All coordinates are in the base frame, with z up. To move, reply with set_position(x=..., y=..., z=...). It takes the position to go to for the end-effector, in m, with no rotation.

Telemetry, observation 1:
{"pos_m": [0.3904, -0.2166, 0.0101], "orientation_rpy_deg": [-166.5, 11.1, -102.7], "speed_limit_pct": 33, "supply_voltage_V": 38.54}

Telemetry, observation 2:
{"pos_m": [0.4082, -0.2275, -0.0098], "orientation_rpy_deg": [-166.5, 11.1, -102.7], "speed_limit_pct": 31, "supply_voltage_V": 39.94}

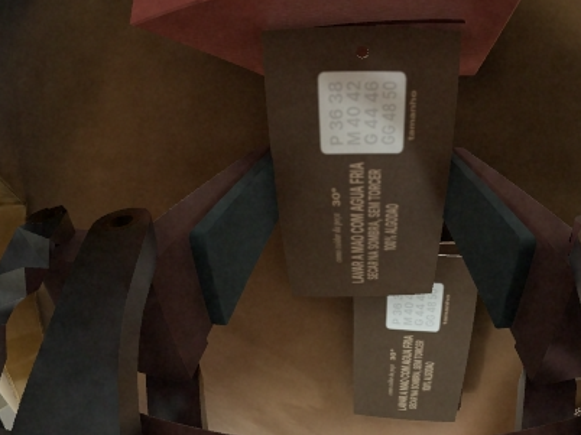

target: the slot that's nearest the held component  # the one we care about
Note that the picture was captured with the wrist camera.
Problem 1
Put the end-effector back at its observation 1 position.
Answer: set_position(x=0.3904, y=-0.2166, z=0.0101)
